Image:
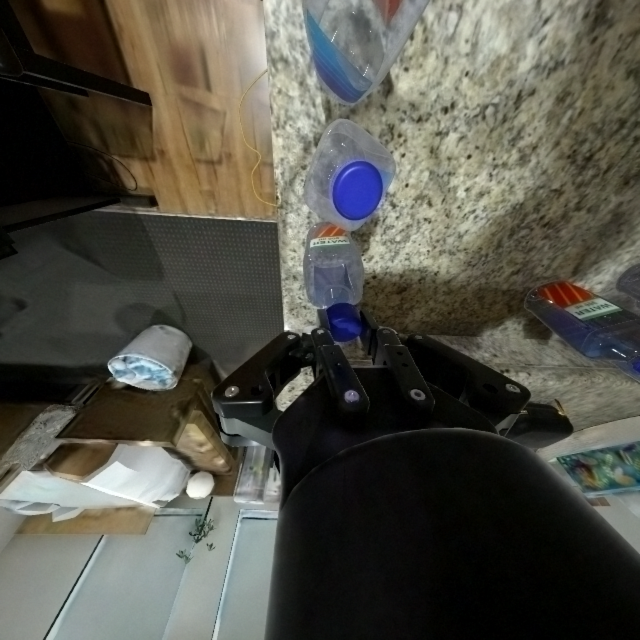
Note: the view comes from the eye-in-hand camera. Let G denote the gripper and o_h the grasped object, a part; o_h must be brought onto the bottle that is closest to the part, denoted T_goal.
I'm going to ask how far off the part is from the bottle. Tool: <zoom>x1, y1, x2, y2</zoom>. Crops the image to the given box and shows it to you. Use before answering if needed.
<zoom>300, 240, 400, 340</zoom>
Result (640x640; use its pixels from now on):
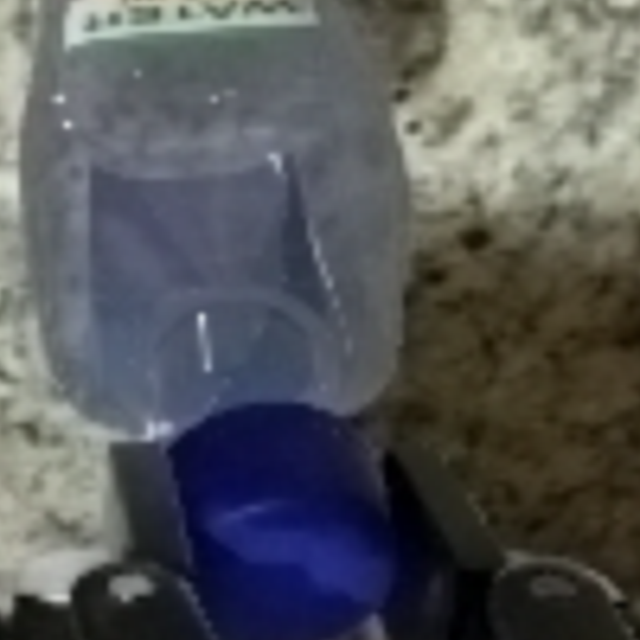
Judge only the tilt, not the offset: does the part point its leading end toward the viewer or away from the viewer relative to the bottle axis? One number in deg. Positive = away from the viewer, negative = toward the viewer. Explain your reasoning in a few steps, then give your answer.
If it were straight, the part would be seen about 40° from end-on
It's seen about 44° from end-on
Its tail end leans 44 - 40 = 4° away from the viewer, so its leading end points toward the viewer
Answer: -4
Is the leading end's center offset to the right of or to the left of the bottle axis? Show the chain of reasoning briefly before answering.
Leading end at [264, 488], bottle at [242, 437]
Gap along the axis ≈ 11.8 mm
Pushed straight on, it lands at [256, 435]
Its miss has a component of 14.7 px to the right
Scale that way ≈ 7.1 px/mm
Offset = 14.7 / 7.1 = 2.1 mm
Answer: right
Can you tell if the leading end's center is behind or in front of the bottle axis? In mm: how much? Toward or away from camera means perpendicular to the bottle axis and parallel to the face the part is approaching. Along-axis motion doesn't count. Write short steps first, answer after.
Leading end at [264, 488], bottle at [242, 437]
Gap along the axis ≈ 11.8 mm
Pushed straight on, it lands at [256, 435]
Its miss has a component of 0.0 px toward the viewer
Scale that way ≈ 5.63 px/mm
Offset = 0.0 / 5.63 = 0.0 mm
Answer: 0.0 mm
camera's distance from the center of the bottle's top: 18.4 cm
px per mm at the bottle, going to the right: 7.1
